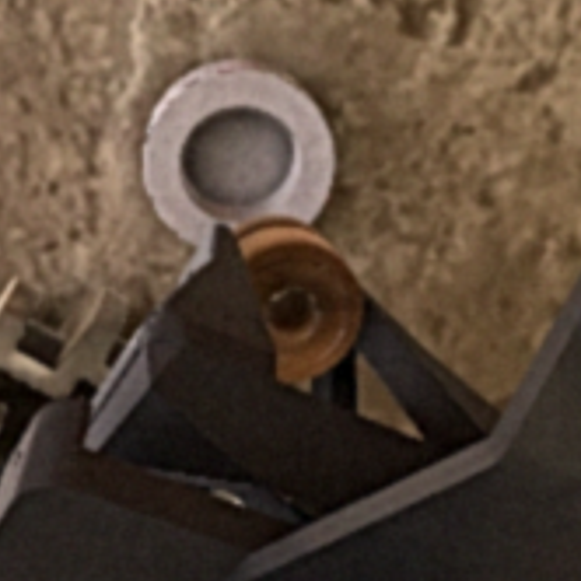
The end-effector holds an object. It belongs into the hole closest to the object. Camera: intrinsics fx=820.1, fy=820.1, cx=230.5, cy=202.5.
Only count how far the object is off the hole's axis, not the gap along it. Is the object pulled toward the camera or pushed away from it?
pushed

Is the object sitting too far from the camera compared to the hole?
Yes

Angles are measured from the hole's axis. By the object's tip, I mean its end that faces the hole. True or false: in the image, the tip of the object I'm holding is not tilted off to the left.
False
